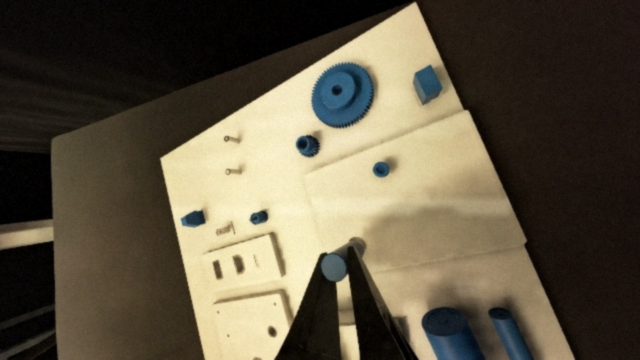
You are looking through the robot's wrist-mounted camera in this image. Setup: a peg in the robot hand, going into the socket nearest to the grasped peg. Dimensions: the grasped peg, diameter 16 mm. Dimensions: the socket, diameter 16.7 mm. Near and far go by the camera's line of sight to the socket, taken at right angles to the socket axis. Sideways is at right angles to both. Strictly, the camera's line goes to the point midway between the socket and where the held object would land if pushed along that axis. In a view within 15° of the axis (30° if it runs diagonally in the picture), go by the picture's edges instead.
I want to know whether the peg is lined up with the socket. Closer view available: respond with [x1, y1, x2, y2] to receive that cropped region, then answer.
[290, 210, 390, 310]
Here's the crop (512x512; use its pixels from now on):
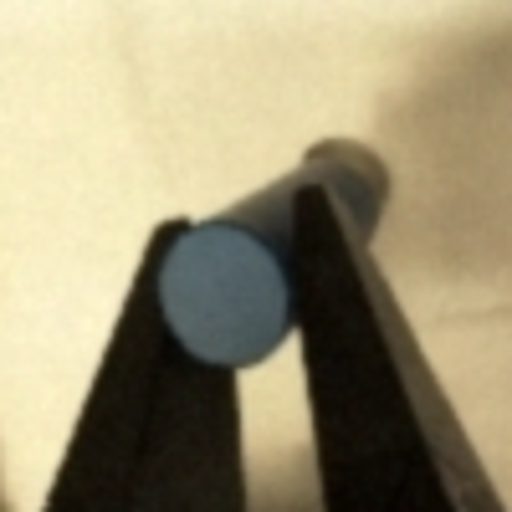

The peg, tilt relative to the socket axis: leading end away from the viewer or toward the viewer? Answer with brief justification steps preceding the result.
Leading end at [328, 210]
30 mm back along its center line: [272, 255]
If it were straight, that would be at [284, 288]
The difference has a component of 19.8 px toward the viewer
At about 7.12 px/mm, that's 19.8 / 7.12 = 2.8 mm
Its rear end leans asin(2.8 / 30) = 5° that way, so its leading end points away from the viewer
So: away

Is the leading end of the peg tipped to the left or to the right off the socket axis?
right

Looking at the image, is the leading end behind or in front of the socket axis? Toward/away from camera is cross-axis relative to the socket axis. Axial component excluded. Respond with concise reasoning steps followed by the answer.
Leading end at [328, 210], socket at [343, 184]
Gap along the axis ≈ 21.9 mm
Pushed straight in, it lands at [351, 168]
Its miss has a component of 17.7 px toward the viewer
Scale that way ≈ 5.28 px/mm
Offset = 17.7 / 5.28 = 3.4 mm
So: in front

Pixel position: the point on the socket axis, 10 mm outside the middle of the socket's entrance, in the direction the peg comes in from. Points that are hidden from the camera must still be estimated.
[332, 202]

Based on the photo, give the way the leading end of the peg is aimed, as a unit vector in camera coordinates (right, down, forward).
[0.41, 0.14, 0.90]

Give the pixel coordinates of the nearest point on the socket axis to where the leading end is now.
[319, 227]
